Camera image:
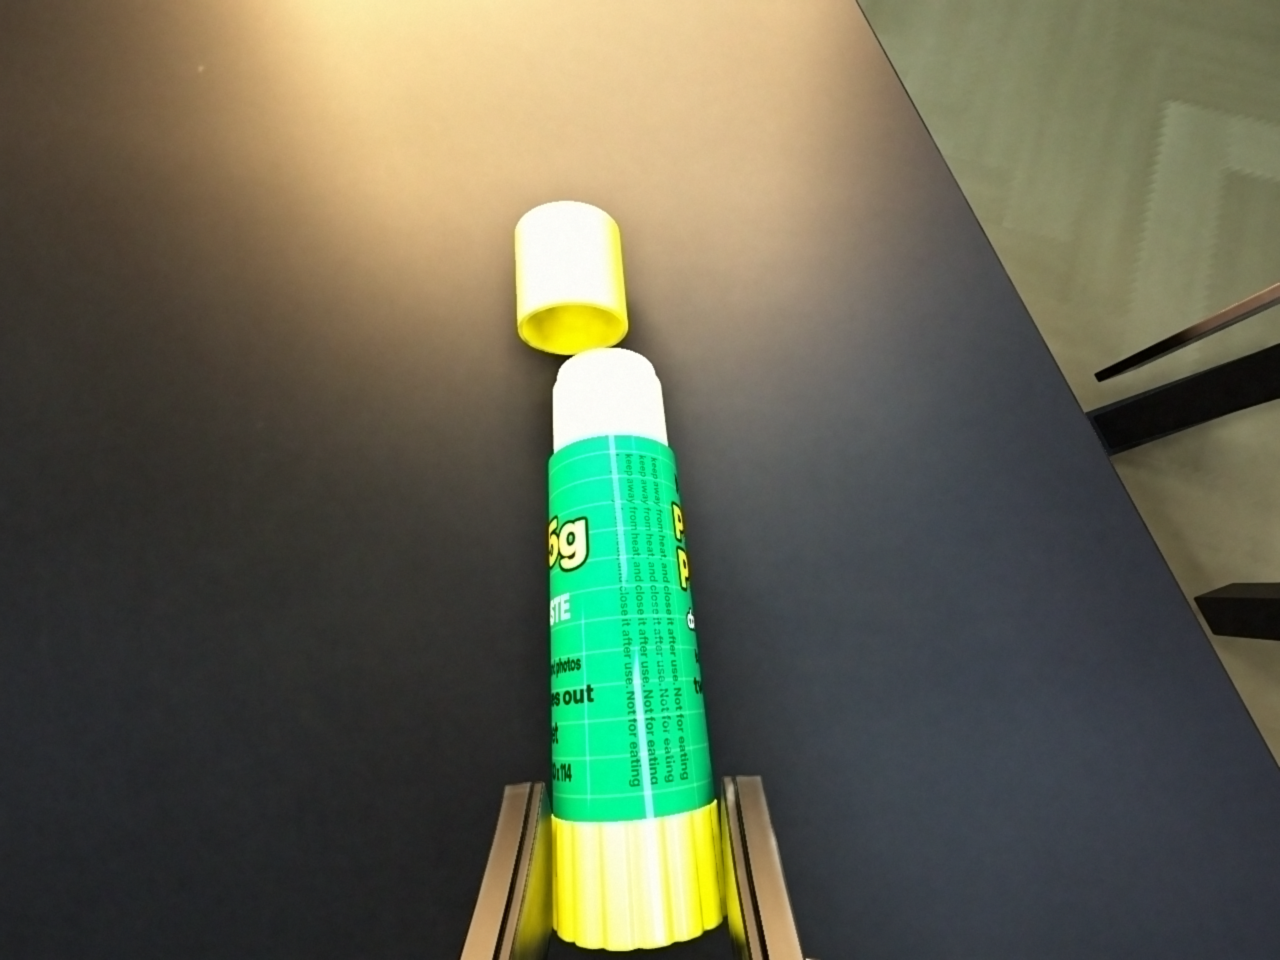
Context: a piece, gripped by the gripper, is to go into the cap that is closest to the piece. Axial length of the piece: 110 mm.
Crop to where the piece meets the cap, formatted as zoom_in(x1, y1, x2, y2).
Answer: zoom_in(350, 210, 1090, 950)
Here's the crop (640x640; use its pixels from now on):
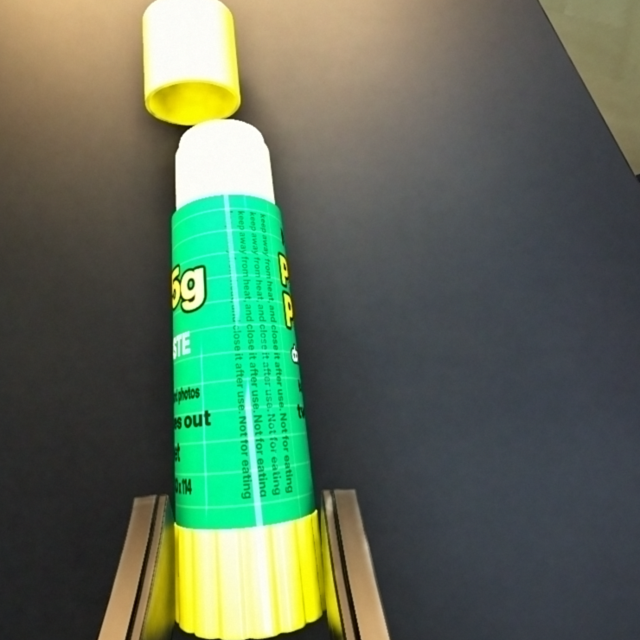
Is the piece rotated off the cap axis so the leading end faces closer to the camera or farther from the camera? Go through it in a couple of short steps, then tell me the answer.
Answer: If it were straight, the piece would be seen about 67° from end-on
It's seen about 55° from end-on
Its back end leans 67 - 55 = 12° closer to the camera, so its leading end points farther from the camera
Final answer: Farther
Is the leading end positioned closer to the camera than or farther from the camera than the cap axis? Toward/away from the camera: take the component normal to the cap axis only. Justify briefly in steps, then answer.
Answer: Leading end at [221, 144], cap at [193, 104]
Gap along the axis ≈ 17.8 mm
Pushed straight in, it lands at [217, 88]
Its miss has a component of 15.0 px closer to the camera
Scale that way ≈ 1.6 px/mm
Offset = 15.0 / 1.6 = 9.4 mm
Final answer: Closer
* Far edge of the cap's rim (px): [195, 123]
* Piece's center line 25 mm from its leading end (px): [226, 221]
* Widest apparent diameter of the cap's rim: 87 px
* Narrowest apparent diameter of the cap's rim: 41 px
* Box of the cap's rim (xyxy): [149, 82, 235, 123]
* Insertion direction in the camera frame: [-0.08, -0.98, 0.20]
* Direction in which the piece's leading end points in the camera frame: [-0.08, -0.91, 0.40]
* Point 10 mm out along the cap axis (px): [195, 134]
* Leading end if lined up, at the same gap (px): [196, 157]
